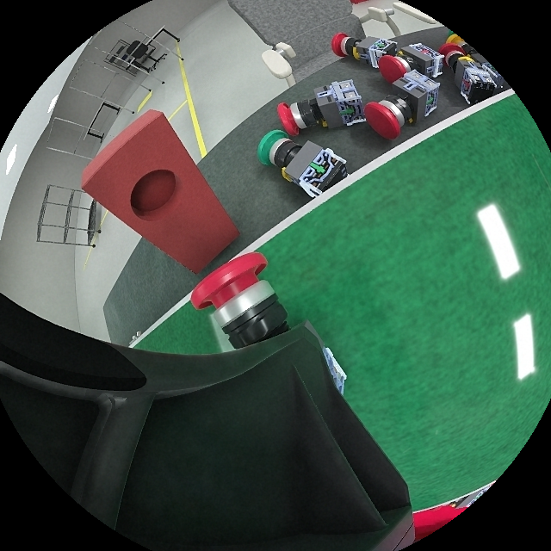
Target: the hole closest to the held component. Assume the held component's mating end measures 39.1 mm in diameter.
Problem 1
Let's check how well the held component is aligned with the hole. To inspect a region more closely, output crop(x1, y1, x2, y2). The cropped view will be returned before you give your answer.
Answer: crop(60, 120, 330, 390)
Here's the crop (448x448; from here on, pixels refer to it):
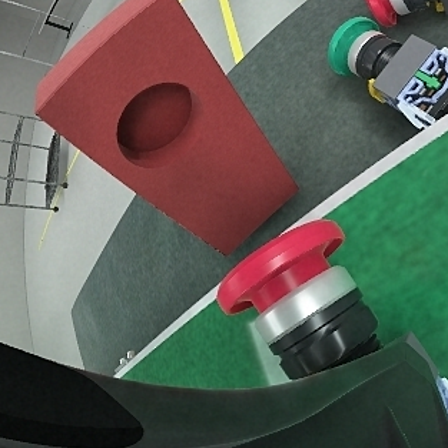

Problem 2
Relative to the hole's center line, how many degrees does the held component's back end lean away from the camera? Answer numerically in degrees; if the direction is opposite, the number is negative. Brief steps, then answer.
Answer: If it were straight, the held component would be seen about 58° from end-on
It's seen about 77° from end-on
Its back end leans 77 - 58 = 19° away from the camera, so its leading end points towards the camera
Answer: 19

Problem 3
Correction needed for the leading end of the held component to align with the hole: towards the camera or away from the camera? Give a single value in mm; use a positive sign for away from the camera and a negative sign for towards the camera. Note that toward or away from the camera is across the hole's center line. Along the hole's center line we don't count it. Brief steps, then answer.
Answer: Leading end at (271, 253), hole at (161, 127)
Gap along the axis ≈ 83.7 mm
Pushed straight in, it lands at (169, 125)
Its miss has a component of 3.5 px away from the camera
Scale that way ≈ 1.9 px/mm
Offset = 3.5 / 1.9 = 1.8 mm
Answer: -1.8

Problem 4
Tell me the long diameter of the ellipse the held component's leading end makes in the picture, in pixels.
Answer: 128 px

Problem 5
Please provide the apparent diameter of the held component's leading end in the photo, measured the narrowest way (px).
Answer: 29 px

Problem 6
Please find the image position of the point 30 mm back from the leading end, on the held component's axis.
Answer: (332, 344)

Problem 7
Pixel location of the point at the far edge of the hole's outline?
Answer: (183, 156)

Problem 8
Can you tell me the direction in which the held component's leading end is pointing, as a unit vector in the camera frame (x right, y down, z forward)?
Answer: [-0.56, -0.82, 0.07]

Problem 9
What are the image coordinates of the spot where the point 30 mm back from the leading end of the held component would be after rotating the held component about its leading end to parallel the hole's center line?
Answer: (341, 333)

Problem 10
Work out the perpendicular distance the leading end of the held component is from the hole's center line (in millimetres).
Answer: 3.8 mm
